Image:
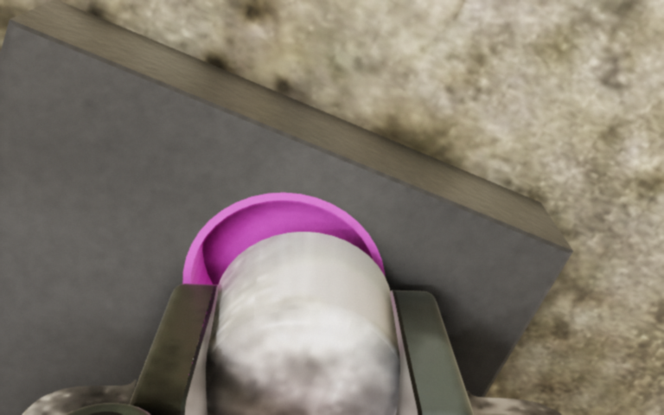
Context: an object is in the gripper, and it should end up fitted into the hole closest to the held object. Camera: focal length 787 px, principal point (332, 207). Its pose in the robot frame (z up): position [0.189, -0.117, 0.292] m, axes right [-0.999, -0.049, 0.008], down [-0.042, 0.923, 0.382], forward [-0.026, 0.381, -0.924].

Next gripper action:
Swing the object's rear end 3 degrees toward the camera, pivoting on its leading end. Move the object 3 mm left and 2 mm toward the camera. Then push it straight in.
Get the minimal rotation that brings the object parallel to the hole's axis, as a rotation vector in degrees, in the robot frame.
[3, 1, 0]
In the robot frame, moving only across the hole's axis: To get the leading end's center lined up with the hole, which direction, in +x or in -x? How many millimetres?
+x, 3 mm
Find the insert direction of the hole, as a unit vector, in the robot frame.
[0.00, 0.00, -1.00]
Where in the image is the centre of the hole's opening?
(284, 286)
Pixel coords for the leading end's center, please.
(303, 310)
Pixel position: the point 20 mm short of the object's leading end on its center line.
(303, 391)
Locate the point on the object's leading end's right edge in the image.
(391, 315)
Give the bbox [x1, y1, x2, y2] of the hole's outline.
[190, 200, 377, 365]
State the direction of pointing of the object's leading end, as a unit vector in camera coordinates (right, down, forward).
[-0.03, -0.44, 0.90]
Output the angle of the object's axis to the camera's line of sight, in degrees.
33 degrees
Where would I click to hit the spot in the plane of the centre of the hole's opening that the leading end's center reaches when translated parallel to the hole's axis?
(304, 296)
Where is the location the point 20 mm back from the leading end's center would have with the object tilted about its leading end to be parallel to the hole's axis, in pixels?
(299, 384)
